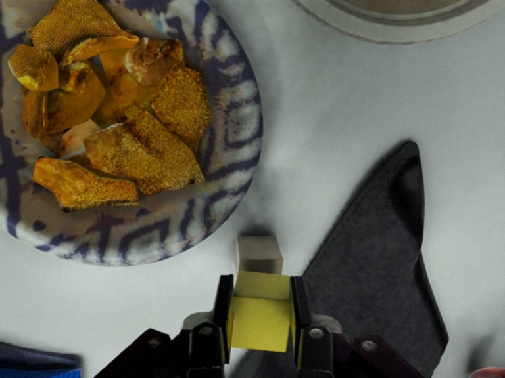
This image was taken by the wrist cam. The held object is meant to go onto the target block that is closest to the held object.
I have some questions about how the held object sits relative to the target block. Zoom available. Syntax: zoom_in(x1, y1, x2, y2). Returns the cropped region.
zoom_in(210, 250, 320, 360)
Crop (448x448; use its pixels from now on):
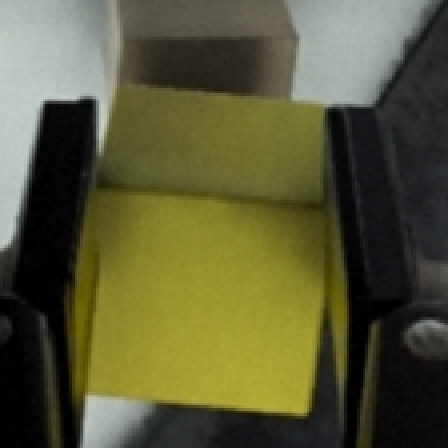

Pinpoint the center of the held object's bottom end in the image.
(211, 187)

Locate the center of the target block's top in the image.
(205, 99)

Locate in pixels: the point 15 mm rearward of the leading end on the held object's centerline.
(211, 244)

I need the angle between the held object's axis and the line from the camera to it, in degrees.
29

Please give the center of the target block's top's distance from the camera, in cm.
23.8 cm

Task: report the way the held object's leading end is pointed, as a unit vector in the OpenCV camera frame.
[0.02, -0.23, 0.97]

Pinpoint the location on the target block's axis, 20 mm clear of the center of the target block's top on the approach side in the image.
(226, 183)

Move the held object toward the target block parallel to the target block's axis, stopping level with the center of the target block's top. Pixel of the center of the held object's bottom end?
(192, 110)

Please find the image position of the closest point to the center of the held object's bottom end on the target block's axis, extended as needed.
(224, 175)

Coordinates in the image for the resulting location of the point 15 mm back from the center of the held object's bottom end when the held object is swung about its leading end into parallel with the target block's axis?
(228, 259)

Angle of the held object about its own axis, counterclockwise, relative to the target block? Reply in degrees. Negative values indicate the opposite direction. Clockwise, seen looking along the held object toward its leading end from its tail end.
-1

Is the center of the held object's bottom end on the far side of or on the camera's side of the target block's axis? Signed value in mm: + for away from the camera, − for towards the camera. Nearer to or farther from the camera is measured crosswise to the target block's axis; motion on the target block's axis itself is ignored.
1

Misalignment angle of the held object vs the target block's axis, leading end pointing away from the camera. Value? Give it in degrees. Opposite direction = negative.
11

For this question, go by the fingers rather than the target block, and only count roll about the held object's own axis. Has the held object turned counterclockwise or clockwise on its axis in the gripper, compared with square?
Clockwise

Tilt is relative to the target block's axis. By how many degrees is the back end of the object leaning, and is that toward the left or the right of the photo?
7°, toward the left.

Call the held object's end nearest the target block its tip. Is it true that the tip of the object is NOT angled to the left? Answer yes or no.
yes

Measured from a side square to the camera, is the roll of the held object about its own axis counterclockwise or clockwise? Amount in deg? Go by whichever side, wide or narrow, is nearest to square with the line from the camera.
5° clockwise
